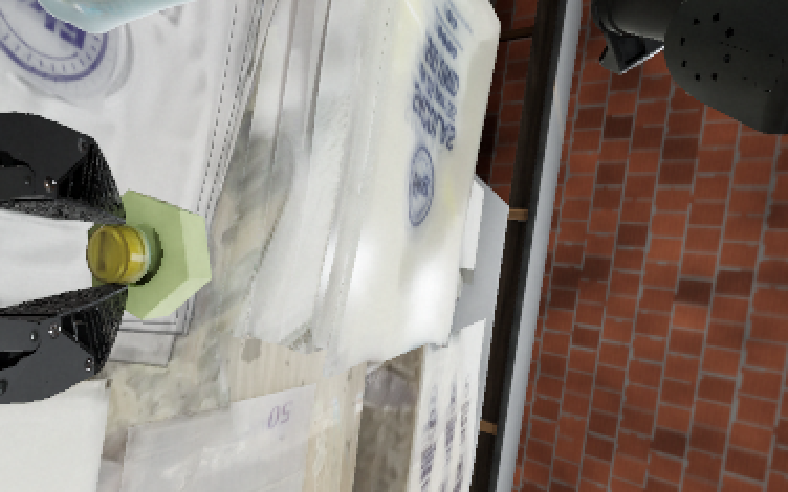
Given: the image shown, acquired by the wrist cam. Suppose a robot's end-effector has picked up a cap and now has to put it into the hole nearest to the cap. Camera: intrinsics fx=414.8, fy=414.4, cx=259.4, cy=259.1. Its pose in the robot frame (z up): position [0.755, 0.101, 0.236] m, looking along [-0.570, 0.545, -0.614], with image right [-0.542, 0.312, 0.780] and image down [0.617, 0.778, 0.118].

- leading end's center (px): (128, 254)
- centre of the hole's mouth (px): (134, 253)
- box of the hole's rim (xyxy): [107, 221, 162, 286]
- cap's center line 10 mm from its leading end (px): (112, 254)
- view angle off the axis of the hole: 37°
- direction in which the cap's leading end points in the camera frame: [0.42, -0.03, 0.91]
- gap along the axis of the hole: 2.9 mm
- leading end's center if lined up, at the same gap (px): (130, 253)
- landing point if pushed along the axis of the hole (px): (131, 254)
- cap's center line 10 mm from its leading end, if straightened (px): (114, 253)

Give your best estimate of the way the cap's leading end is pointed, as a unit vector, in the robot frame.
[-0.77, 0.60, -0.23]

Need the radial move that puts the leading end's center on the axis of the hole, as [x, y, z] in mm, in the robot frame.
[-0.7, -0.1, 1.5]

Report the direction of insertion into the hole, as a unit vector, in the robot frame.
[-0.70, 0.65, -0.30]
